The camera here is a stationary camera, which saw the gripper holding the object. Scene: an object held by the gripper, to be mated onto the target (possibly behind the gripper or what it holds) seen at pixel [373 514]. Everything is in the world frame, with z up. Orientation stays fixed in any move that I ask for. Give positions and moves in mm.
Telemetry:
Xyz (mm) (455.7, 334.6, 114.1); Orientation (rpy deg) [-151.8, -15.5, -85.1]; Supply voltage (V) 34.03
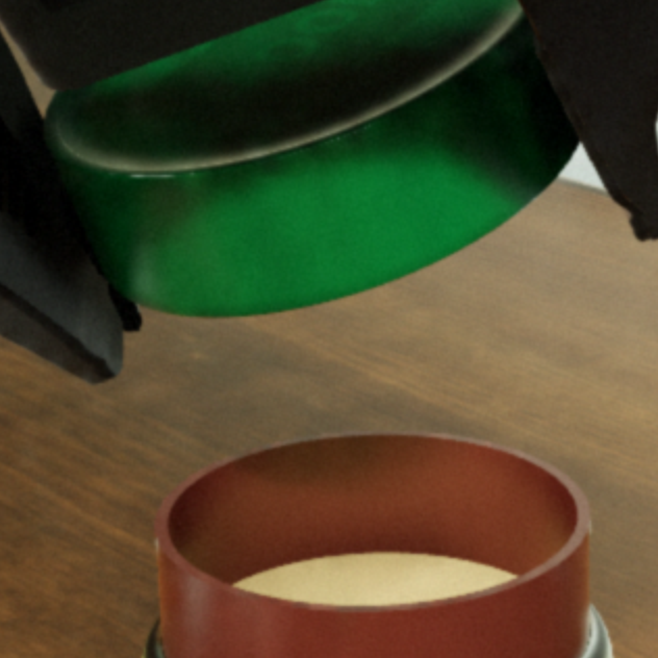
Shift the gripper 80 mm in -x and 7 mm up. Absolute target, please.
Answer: (375.7, 334.6, 121.1)

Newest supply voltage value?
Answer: 34.03 V
